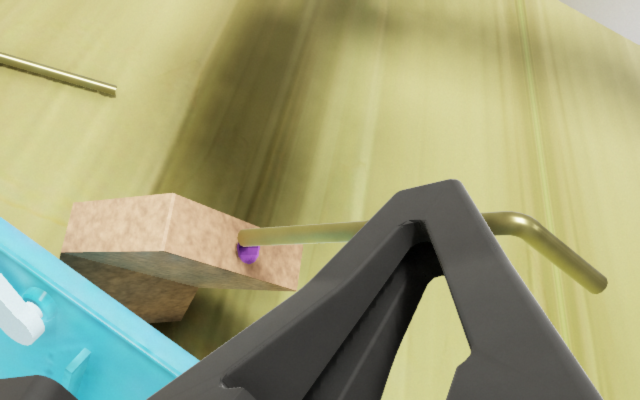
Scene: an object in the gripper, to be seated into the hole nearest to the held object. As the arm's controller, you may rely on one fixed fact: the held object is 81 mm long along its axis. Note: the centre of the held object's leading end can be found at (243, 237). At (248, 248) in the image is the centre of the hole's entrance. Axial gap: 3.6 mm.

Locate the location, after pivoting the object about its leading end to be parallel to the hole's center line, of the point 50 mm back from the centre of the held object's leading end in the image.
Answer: (419, 232)
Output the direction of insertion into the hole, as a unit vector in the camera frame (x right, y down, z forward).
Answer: [-0.80, 0.06, 0.59]
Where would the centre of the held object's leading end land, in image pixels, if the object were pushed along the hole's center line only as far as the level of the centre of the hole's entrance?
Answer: (233, 238)
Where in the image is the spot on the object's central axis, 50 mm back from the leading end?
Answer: (419, 228)
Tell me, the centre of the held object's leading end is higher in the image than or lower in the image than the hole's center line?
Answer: higher
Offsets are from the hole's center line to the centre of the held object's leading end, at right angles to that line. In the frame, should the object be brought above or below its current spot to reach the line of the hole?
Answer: Below
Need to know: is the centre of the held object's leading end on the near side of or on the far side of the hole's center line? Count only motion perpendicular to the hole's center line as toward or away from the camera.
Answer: near side
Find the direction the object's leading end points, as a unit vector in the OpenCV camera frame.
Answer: [-0.80, 0.07, 0.59]
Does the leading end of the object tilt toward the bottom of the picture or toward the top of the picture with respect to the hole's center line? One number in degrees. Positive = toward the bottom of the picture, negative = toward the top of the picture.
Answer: 0.9
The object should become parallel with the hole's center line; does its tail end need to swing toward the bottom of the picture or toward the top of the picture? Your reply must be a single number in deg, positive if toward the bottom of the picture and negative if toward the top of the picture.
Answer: 0.9
